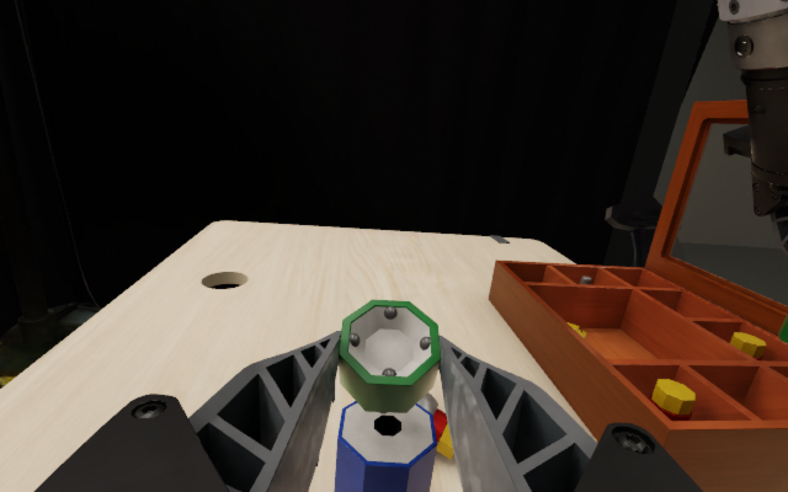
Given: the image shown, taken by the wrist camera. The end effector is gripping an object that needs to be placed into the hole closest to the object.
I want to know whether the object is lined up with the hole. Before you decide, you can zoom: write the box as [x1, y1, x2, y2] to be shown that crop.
[320, 340, 450, 470]
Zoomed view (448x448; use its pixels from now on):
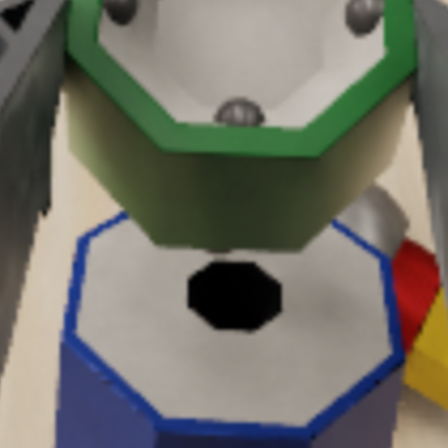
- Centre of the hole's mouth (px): (235, 294)
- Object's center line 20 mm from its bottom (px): (227, 139)
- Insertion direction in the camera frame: [-0.10, 0.95, 0.31]
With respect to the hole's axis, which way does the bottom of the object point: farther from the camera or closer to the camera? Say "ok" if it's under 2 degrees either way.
Farther
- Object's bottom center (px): (217, 231)
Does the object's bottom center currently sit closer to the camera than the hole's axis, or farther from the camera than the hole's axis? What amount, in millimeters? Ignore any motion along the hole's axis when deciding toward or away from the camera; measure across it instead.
2.8 mm farther
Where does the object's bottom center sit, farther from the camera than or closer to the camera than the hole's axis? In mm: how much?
2.8 mm farther
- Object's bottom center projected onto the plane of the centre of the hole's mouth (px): (213, 273)
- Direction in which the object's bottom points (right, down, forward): [-0.07, 0.74, 0.67]
